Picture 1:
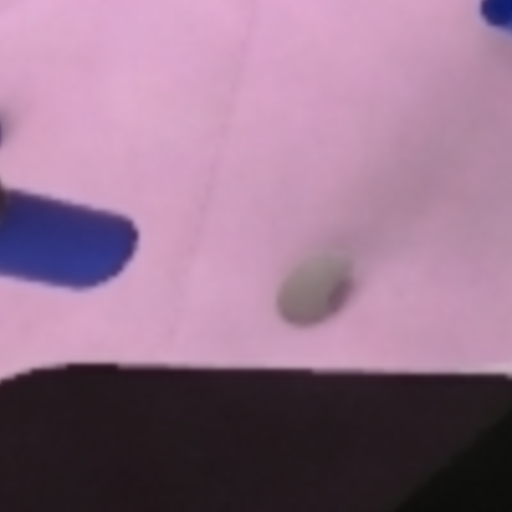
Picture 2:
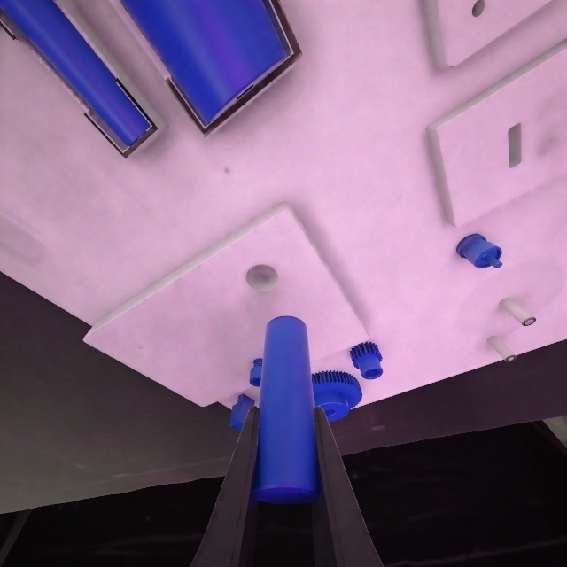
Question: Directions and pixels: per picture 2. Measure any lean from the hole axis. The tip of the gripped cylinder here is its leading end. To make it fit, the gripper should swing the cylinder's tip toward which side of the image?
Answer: Left
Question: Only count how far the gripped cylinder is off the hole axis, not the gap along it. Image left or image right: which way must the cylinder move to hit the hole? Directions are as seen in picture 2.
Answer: Image left
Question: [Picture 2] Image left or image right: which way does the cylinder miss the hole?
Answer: Image right
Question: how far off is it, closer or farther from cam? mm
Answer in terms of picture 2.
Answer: closer, 4.3 mm
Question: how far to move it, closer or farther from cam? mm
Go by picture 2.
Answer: farther, 4.3 mm
